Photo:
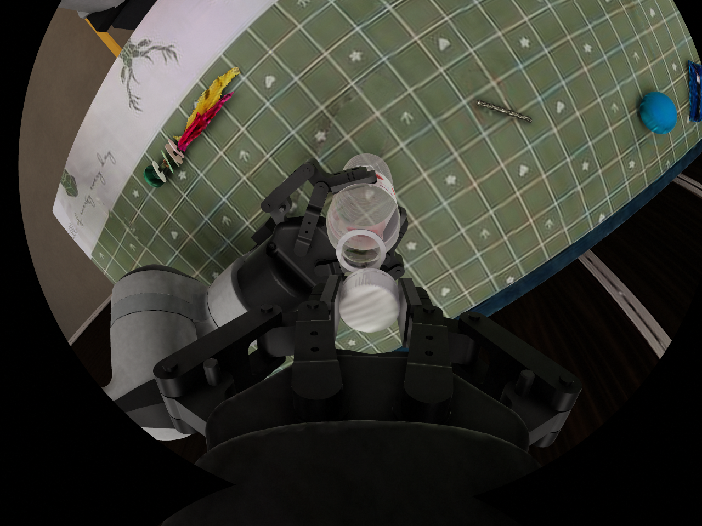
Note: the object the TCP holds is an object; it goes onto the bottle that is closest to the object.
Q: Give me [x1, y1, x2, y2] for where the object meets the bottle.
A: [270, 160, 420, 310]
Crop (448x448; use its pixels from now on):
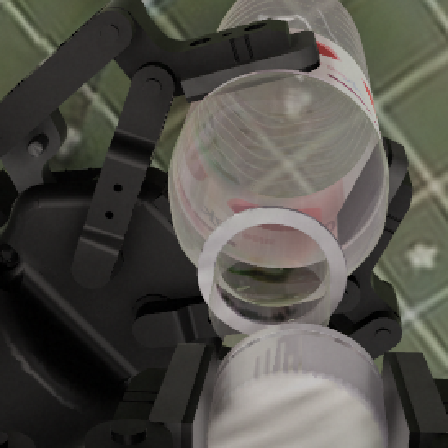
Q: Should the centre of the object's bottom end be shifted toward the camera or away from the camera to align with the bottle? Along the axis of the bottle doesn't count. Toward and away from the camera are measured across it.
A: toward
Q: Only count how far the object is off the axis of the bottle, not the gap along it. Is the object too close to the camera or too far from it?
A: Too far
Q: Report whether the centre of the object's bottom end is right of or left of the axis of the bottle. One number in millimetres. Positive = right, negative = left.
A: 6.3
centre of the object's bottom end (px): (298, 396)
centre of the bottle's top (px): (272, 276)
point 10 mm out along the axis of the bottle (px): (270, 299)
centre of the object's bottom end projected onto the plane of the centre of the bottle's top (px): (300, 283)
